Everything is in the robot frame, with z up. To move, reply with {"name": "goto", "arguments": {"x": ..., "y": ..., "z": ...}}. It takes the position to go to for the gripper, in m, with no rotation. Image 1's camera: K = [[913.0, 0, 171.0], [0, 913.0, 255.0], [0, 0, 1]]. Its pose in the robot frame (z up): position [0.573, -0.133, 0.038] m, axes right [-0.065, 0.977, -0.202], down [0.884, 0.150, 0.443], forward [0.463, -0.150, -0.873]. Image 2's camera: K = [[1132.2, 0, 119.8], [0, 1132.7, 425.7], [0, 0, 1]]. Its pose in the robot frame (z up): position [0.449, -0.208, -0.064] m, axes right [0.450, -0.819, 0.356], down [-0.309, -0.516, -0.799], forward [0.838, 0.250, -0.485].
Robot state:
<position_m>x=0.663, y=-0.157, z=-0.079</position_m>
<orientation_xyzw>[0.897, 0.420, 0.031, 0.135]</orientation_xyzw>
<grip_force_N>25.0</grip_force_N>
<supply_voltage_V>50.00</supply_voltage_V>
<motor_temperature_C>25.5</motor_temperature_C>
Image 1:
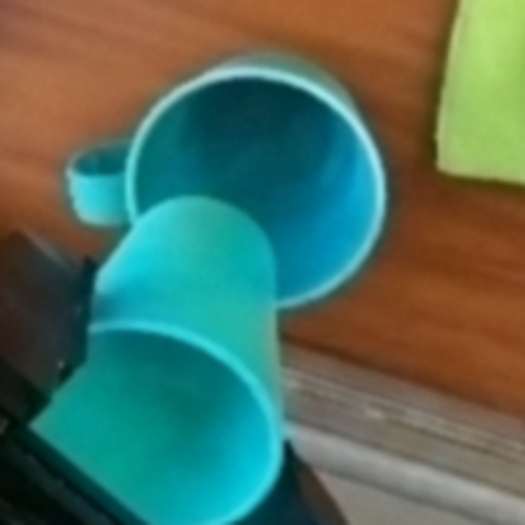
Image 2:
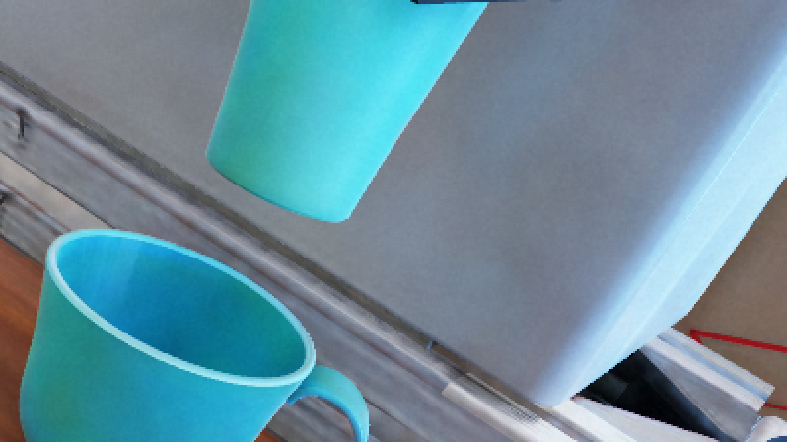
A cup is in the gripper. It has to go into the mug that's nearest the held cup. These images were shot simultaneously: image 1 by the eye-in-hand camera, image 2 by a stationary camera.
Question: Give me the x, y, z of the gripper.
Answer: x=0.663, y=-0.157, z=-0.079
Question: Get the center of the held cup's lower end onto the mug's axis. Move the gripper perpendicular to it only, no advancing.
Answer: {"name": "goto", "arguments": {"x": 0.660, "y": -0.151, "z": -0.079}}
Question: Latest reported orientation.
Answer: [0.897, 0.420, 0.031, 0.135]
